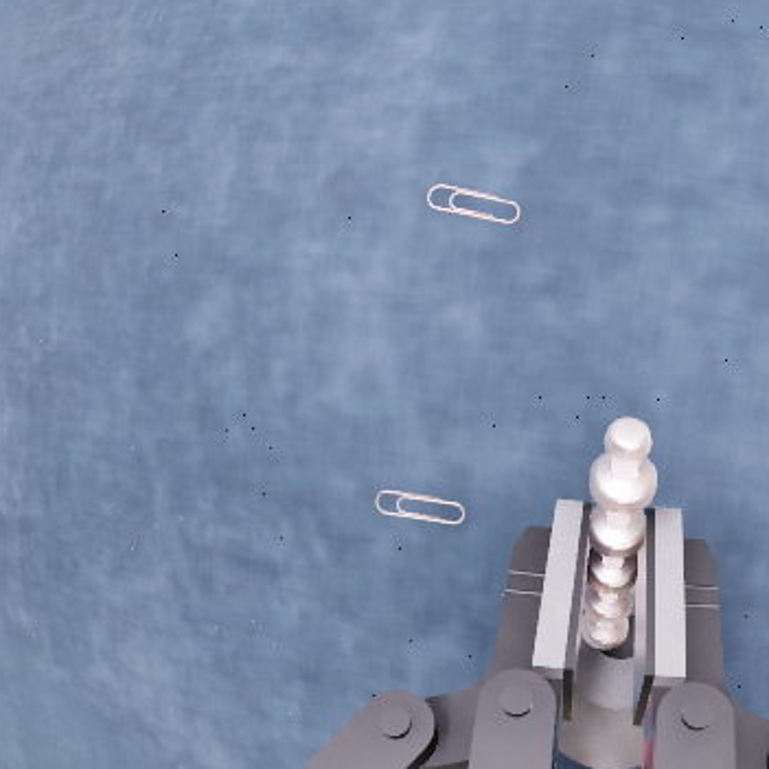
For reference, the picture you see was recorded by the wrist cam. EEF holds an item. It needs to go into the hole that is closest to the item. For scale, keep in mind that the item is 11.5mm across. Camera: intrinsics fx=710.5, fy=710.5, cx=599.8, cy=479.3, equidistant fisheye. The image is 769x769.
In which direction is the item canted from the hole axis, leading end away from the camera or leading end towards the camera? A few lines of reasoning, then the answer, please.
Leading end at [604, 629]
50 mm back along its center line: [616, 527]
If it were straight, that would be at [618, 486]
The difference has a component of 37.4 px towards the camera
At about 3.72 px/mm, that's 37.4 / 3.72 = 10.1 mm
Its back end leans asin(10.1 / 50) = 12° that way, so its leading end points away from the camera
=> Away
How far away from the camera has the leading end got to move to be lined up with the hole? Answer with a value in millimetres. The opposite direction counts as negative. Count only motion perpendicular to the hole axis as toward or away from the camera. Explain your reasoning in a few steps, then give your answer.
Leading end at [604, 629], hole at [620, 635]
Gap along the axis ≈ 4.2 mm
Pushed straight in, it lands at [603, 638]
Its miss has a component of 5.4 px towards the camera
Scale that way ≈ 3.24 px/mm
Offset = 5.4 / 3.24 = 1.7 mm
=> 1.7
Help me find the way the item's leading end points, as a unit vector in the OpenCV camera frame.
[-0.04, 0.57, 0.82]
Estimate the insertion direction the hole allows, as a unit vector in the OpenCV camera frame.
[-0.05, 0.72, 0.69]
